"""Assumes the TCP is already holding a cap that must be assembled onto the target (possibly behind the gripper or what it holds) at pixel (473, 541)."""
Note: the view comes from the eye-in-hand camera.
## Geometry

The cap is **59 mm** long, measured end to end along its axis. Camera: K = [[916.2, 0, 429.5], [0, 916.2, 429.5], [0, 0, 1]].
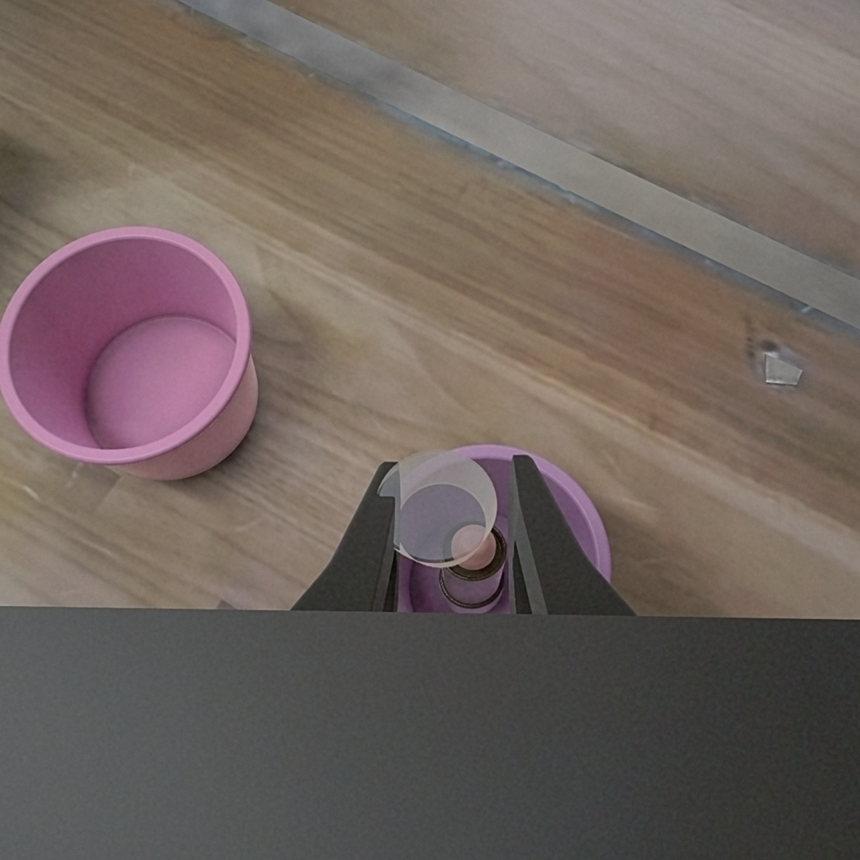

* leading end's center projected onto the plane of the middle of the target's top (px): (441, 530)
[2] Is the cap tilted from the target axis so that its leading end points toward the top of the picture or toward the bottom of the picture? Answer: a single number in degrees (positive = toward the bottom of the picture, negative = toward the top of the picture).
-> -9
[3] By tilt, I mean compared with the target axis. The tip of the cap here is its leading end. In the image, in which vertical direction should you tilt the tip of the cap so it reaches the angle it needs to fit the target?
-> Down
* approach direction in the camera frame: [0.02, 0.31, 0.95]
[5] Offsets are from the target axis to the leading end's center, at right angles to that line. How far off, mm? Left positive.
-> 7.4 mm
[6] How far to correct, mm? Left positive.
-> -7.4 mm
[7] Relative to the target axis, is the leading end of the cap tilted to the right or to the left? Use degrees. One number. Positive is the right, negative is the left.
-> 0
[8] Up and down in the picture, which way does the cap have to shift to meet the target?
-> Down
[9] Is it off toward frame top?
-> Yes
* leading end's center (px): (441, 525)
